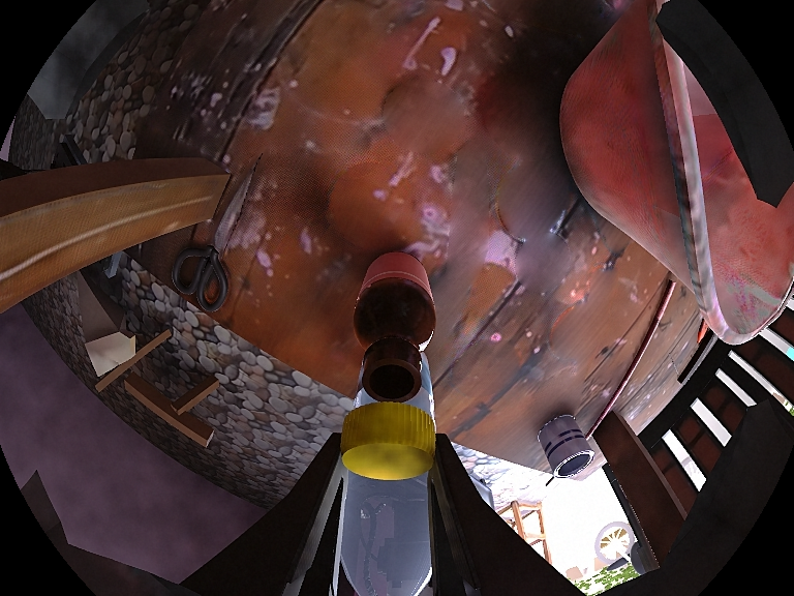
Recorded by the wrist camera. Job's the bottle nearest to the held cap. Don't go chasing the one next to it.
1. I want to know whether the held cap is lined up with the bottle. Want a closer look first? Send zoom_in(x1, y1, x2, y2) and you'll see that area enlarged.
zoom_in(280, 310, 470, 500)
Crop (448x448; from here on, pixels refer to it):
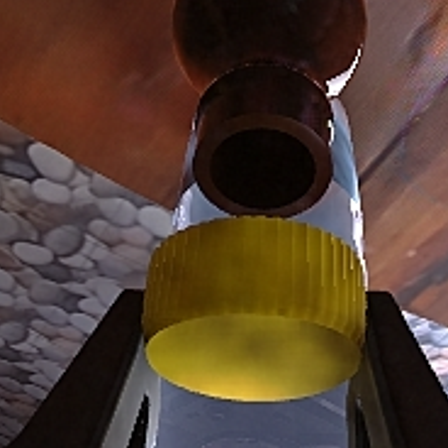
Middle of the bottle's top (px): (262, 170)
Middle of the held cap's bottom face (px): (256, 277)
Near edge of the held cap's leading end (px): (259, 215)
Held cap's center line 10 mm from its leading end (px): (254, 338)
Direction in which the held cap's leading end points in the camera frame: [0.01, -0.54, 0.84]
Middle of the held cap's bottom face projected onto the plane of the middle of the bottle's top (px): (261, 161)

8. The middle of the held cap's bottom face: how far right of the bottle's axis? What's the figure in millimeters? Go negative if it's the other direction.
0

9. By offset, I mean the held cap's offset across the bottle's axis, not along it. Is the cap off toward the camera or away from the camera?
toward the camera

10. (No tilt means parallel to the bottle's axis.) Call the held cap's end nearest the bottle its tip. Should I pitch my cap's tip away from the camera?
Yes.

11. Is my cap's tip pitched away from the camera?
No.
